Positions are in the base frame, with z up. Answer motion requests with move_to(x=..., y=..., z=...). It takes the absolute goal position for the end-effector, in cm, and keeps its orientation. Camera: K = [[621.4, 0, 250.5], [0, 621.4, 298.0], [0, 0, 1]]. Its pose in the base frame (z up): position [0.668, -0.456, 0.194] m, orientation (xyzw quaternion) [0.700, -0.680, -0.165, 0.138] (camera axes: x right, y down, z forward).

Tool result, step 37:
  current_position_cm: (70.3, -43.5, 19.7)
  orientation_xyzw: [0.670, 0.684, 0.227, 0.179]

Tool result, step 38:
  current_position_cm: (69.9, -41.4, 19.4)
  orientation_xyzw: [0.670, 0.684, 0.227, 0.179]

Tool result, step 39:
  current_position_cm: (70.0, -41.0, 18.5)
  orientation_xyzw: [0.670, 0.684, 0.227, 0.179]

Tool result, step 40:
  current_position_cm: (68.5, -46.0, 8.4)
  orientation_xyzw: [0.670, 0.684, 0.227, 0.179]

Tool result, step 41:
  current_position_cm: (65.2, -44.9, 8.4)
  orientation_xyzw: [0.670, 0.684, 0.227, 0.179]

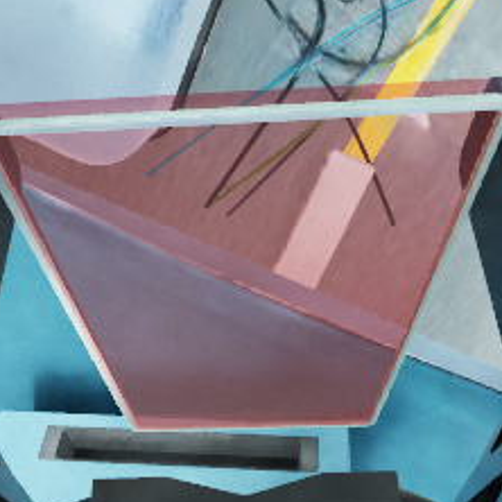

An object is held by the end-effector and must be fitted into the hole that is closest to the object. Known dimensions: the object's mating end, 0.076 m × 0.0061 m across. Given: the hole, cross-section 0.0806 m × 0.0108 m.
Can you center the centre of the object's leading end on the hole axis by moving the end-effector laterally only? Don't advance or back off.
move_to(x=65.0, y=-42.5, z=8.8)
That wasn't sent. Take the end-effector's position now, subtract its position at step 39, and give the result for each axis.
(-4.8, -3.9, -10.1)
